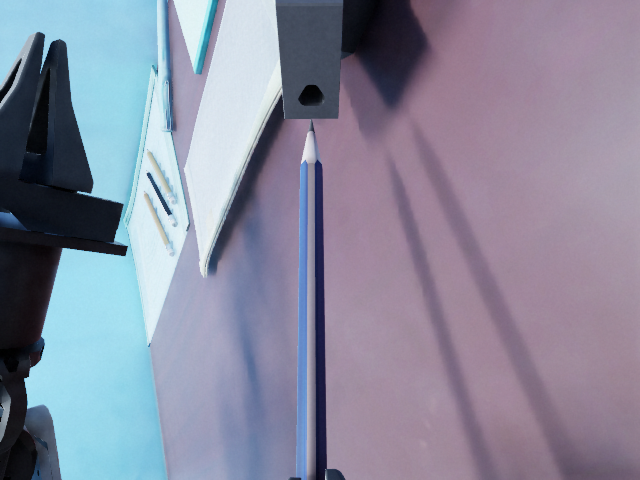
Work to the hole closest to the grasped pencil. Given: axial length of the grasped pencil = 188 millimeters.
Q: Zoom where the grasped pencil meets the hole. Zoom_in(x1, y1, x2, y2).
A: zoom_in(260, 50, 390, 180)
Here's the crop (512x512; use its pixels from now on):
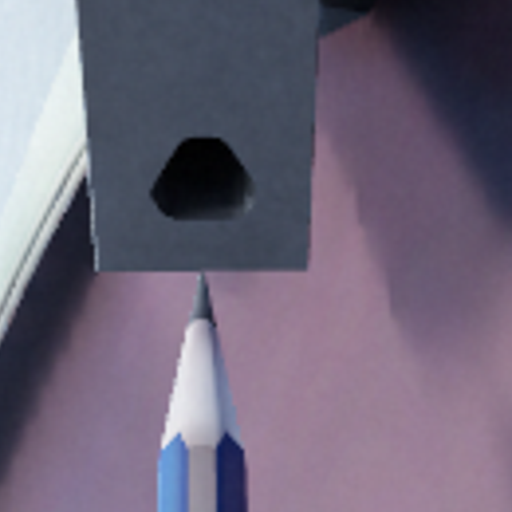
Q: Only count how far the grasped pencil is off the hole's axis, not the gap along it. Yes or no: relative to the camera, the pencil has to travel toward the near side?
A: Yes
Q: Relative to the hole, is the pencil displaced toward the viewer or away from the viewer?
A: Away from the viewer
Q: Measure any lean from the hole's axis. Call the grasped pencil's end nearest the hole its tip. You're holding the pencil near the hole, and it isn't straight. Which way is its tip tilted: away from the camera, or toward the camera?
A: toward
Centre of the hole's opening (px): [204, 183]
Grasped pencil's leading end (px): [202, 274]
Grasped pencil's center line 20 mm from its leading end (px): [202, 466]
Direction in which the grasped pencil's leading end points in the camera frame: [-0.01, -0.89, 0.45]
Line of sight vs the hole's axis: 38°
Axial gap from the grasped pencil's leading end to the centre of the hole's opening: 6.1 mm
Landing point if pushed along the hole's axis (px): [202, 227]
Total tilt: 8°
